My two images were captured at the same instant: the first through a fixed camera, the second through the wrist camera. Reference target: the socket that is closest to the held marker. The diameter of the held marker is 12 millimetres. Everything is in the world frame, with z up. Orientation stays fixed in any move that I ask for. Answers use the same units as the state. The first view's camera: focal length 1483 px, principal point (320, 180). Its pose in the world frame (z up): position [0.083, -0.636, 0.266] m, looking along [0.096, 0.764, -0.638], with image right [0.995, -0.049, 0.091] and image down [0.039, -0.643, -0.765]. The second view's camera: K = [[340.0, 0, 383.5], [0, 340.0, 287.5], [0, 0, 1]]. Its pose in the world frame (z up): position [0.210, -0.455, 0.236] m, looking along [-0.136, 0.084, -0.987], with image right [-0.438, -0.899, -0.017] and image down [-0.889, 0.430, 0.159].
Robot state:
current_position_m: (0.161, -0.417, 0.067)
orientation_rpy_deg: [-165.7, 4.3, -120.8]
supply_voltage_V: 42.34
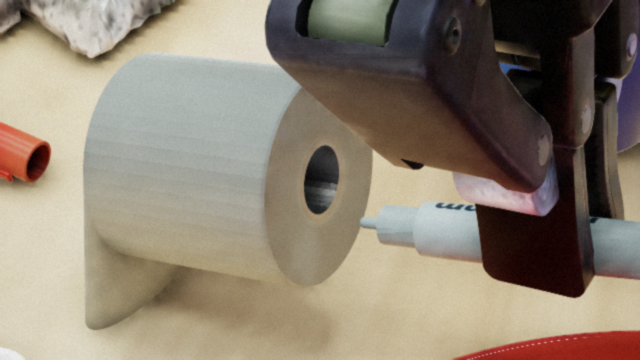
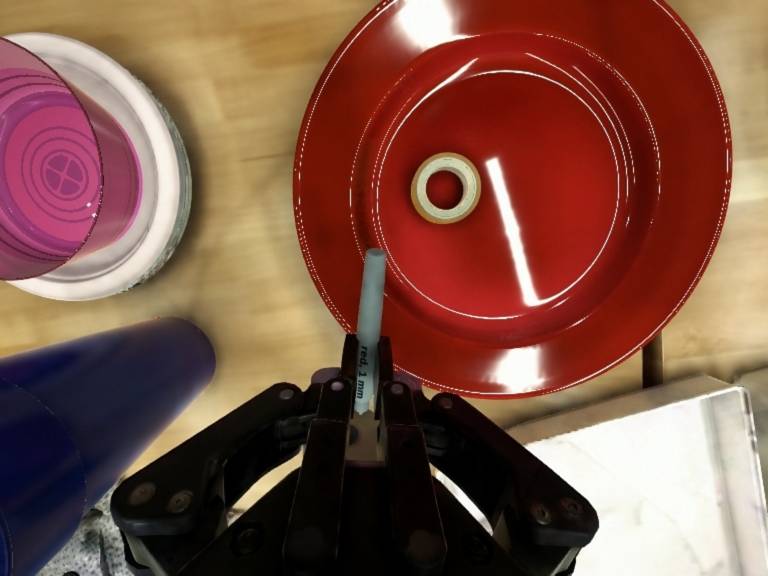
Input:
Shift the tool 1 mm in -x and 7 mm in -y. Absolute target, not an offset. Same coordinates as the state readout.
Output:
(0.160, -0.424, 0.067)

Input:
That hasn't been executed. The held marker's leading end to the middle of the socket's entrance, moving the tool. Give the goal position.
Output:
(0.153, -0.403, 0.067)
